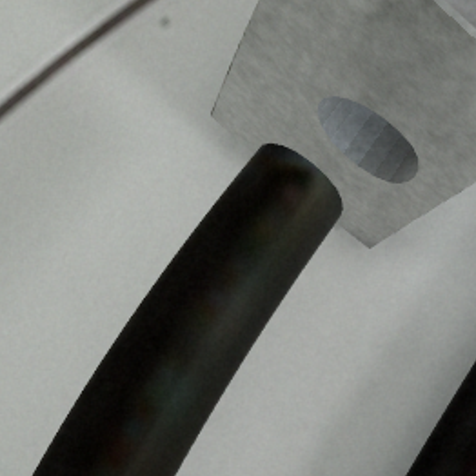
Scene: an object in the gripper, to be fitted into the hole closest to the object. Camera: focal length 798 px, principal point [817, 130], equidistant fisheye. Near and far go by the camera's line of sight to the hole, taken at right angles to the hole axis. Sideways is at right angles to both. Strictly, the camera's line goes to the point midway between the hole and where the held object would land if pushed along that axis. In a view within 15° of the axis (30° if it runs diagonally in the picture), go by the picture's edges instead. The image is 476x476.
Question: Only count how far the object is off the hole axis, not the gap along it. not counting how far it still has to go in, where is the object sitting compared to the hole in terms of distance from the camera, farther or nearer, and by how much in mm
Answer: nearer, 4.2 mm
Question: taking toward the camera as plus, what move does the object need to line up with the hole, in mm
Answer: -4.2 mm
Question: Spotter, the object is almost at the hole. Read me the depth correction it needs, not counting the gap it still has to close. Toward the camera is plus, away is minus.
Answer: -4.2 mm
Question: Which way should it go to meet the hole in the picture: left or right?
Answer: Right
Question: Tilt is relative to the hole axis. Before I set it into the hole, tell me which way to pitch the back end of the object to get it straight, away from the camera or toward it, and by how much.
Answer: Away from the camera by 5°
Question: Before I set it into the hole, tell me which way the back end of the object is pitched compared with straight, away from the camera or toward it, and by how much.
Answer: Toward the camera by 5°
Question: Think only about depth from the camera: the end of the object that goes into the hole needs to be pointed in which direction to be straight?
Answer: Toward the camera
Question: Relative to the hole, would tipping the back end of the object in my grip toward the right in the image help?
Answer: Yes
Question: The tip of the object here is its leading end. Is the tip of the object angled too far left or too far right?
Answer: Too far right
